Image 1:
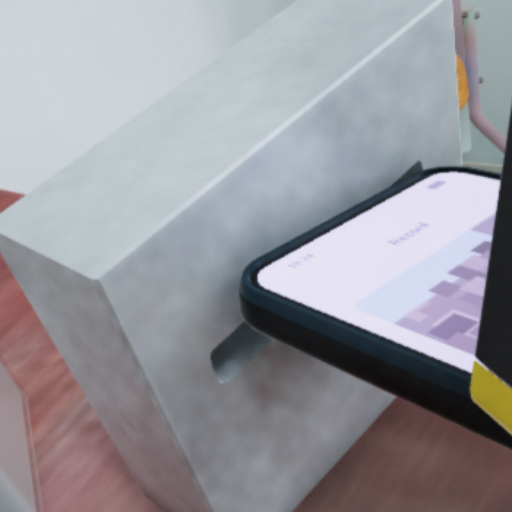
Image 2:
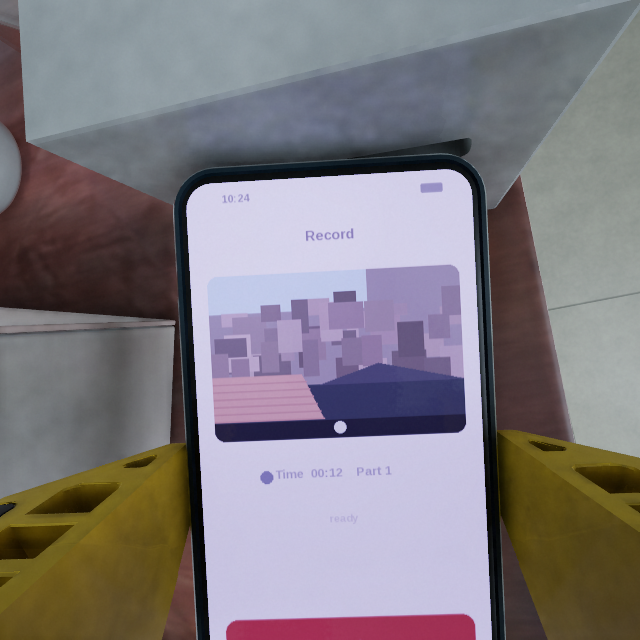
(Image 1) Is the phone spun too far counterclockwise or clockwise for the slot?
Clockwise
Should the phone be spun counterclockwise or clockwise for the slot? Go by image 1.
Counterclockwise
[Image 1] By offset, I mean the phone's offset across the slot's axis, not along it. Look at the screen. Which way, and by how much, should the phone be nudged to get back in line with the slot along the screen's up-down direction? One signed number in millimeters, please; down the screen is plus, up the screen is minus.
+9 mm
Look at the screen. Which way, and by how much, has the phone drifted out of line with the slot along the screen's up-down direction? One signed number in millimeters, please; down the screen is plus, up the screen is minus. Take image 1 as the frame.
-9 mm
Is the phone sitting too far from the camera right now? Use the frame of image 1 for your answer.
No
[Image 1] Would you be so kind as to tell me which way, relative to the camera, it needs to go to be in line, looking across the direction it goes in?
Away from the camera
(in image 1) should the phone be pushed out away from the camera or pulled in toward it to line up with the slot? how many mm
pushed out away from the camera, 3 mm
